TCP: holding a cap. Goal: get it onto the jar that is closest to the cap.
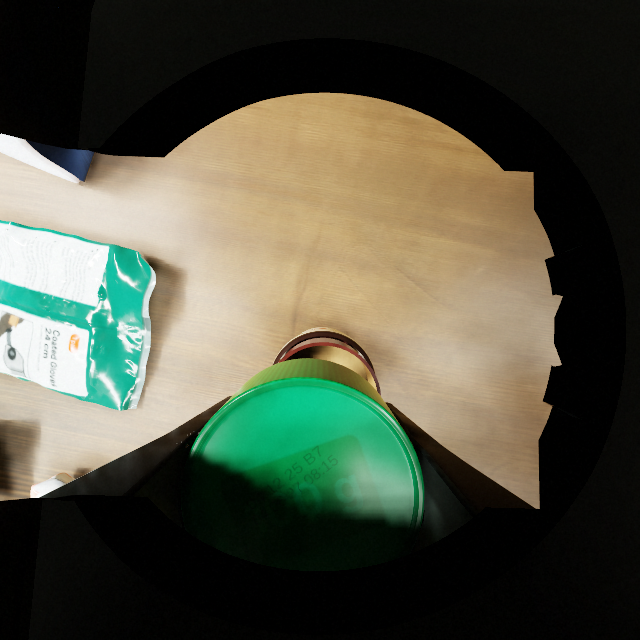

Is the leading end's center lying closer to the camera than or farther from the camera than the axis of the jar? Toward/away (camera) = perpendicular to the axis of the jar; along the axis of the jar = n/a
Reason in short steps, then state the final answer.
Leading end at [307, 446], jar at [322, 400]
Gap along the axis ≈ 26.5 mm
Pushed straight on, it lands at [310, 414]
Its miss has a component of 14.5 px farther from the camera
Scale that way ≈ 1.97 px/mm
Offset = 14.5 / 1.97 = 7.4 mm
=> Farther
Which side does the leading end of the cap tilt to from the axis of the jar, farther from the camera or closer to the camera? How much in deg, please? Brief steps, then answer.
If it were straight, the cap would be seen about 31° from end-on
It's seen about 32° from end-on
Its tail end leans 32 - 31 = 1° farther from the camera, so its leading end points closer to the camera
=> Closer, 1°
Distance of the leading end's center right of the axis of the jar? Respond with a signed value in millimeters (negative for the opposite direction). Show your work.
Leading end at [307, 446], jar at [322, 400]
Gap along the axis ≈ 26.5 mm
Pushed straight on, it lands at [310, 414]
Its miss has a component of 11.3 px left
Scale that way ≈ 1.98 px/mm
Offset = 11.3 / 1.98 = 5.7 mm
=> -5.7
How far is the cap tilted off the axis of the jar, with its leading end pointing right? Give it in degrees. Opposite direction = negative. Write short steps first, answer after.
Leading end at [307, 446]
20 mm back along its center line: [303, 488]
If it were straight, that would be at [303, 487]
The difference has a component of 0.5 px right
At about 3.45 px/mm, that's 0.5 / 3.45 = 0.1 mm
Its tail end leans asin(0.1 / 20) = 0° that way
=> 0
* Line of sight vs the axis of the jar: 22°
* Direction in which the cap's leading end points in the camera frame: [0.00, -0.03, 1.00]
